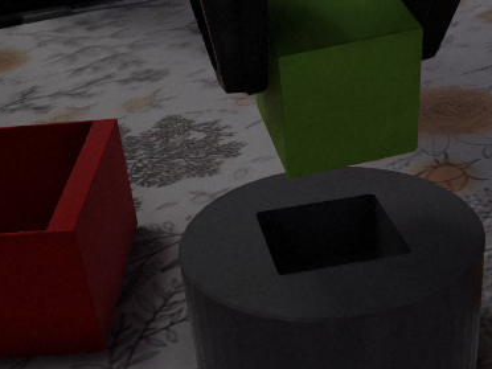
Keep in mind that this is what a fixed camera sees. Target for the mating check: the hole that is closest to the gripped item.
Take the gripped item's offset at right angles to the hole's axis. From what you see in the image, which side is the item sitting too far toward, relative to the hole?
The right
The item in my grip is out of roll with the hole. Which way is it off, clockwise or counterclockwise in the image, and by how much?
Counterclockwise, by 2.2°.
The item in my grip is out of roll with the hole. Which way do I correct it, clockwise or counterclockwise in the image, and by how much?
Clockwise, by 2.2°.
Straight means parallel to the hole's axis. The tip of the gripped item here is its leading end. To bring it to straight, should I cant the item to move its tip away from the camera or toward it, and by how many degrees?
Tip toward the camera, 11.9°
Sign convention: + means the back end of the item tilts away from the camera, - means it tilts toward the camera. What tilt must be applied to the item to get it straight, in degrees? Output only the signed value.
+11.9
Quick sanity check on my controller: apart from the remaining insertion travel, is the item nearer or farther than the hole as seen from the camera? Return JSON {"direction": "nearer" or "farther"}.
{"direction": "nearer"}
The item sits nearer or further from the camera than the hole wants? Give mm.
Nearer, 2.0 mm.
